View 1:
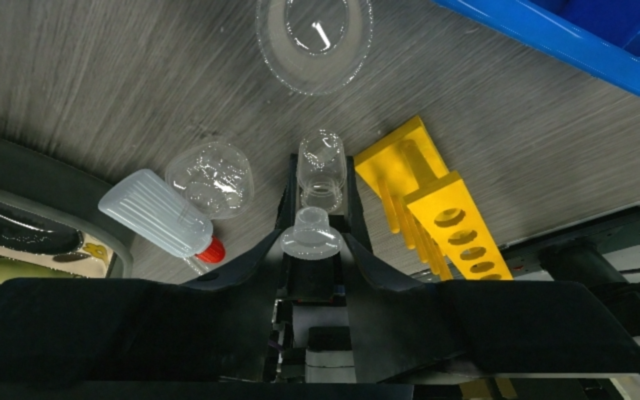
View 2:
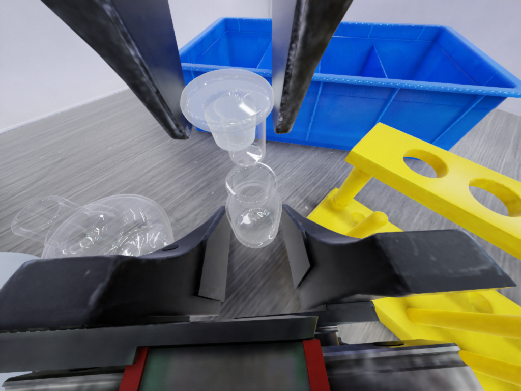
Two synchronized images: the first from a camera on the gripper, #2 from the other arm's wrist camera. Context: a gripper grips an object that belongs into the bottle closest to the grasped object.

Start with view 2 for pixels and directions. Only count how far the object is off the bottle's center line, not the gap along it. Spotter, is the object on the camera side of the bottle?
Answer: No
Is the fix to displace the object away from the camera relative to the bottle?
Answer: No
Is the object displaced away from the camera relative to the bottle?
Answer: Yes
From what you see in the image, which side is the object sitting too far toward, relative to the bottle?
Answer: The left
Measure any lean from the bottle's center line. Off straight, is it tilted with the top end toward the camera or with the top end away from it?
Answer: Top toward
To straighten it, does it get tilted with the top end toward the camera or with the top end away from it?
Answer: Top away
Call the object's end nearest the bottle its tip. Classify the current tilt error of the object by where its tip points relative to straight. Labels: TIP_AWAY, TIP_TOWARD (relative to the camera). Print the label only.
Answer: TIP_AWAY
